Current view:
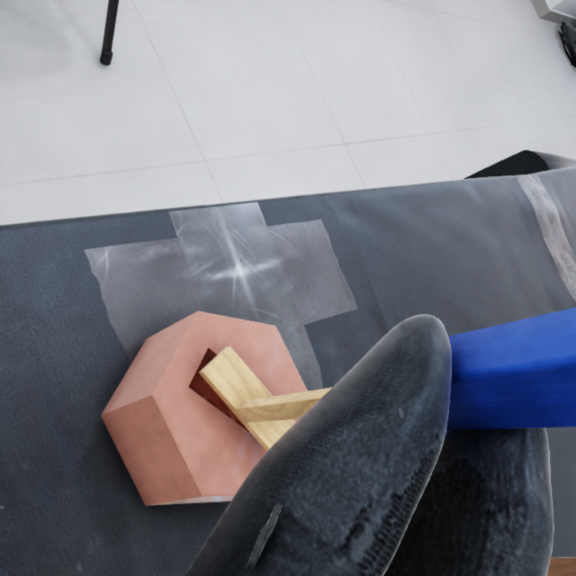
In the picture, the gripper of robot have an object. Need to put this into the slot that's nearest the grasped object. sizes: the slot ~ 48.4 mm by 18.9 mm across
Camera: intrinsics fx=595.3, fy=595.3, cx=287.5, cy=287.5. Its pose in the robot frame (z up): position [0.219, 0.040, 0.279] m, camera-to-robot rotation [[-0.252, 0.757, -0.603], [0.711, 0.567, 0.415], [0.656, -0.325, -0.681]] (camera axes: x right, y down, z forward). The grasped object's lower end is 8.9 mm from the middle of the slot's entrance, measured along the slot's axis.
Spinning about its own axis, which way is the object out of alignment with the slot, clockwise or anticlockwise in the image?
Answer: It's out clockwise.
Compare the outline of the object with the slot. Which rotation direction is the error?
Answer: Clockwise
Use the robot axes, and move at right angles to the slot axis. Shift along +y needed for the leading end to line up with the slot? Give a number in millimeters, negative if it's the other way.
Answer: +3
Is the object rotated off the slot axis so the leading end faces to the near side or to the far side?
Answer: far side
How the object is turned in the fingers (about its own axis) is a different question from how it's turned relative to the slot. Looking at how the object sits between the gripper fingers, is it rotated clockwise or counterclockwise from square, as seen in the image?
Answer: Clockwise
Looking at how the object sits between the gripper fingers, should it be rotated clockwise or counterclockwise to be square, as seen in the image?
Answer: Counterclockwise
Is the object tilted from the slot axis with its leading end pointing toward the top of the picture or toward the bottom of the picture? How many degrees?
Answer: up, 3°
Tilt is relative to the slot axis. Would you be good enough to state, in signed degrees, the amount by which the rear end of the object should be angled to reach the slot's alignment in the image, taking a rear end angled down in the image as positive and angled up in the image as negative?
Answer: -3°
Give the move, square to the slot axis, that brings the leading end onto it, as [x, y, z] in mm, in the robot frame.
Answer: [-4.2, 2.8, 0.0]
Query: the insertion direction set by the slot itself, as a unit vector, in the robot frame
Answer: [0.00, 0.00, -1.00]
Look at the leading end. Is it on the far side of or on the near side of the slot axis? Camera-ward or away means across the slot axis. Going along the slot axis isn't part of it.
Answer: near side
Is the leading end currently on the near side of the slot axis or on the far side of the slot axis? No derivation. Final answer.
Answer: near side
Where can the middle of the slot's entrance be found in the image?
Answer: (243, 401)
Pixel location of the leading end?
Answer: (249, 403)
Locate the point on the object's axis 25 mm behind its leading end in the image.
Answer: (276, 399)
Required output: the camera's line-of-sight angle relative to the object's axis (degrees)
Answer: 22°
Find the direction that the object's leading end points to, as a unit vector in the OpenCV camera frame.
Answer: [-0.43, 0.22, 0.88]
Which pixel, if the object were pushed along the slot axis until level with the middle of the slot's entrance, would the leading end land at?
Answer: (235, 407)
